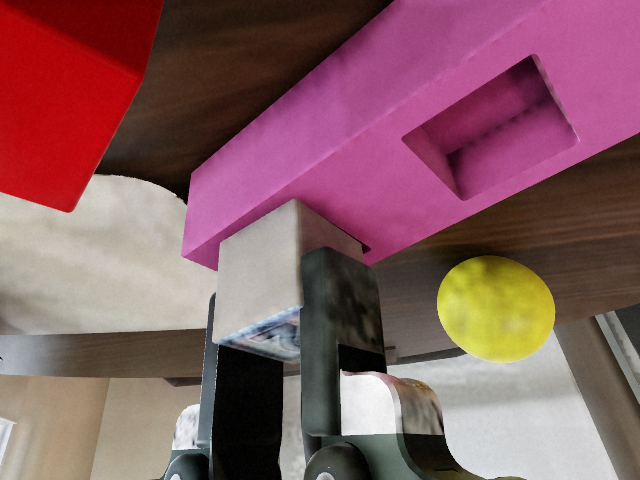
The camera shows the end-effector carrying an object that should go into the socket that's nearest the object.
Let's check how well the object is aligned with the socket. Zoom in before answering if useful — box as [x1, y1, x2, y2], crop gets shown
[120, 80, 460, 420]
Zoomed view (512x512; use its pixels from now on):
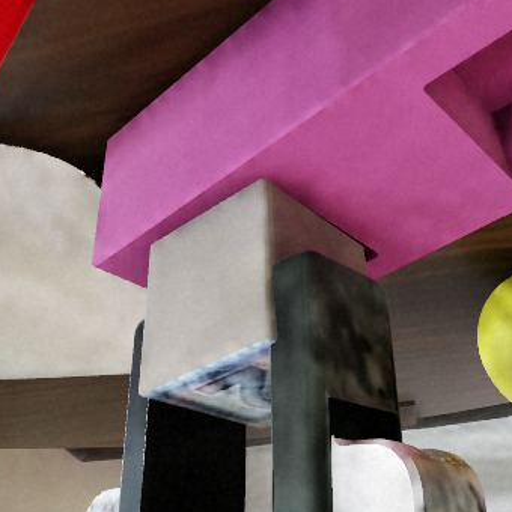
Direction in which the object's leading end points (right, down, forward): [-0.08, -0.82, 0.56]
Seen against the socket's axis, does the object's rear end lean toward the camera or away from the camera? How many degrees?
1° away
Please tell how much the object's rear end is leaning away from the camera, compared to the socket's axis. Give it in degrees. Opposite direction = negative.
1
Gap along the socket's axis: 0.8 mm
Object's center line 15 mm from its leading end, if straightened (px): x=263, y=317
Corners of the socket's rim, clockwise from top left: x=160, y=257, x=272, y=184, x=380, y=254, x=273, y=310
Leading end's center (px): x=259, y=244
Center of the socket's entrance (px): x=272, y=256
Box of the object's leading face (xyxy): [148, 173, 364, 298]
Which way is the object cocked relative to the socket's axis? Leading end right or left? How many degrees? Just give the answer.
0°
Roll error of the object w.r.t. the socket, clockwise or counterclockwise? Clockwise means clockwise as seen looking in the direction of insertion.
Clockwise
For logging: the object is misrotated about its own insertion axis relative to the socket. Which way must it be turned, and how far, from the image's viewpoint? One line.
counterclockwise 2 degrees
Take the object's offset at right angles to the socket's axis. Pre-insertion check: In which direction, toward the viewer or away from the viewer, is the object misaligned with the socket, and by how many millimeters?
Toward the viewer, 5.3 mm
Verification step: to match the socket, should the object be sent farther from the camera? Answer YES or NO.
YES
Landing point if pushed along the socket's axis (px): x=259, y=240
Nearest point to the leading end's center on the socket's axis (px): x=273, y=259
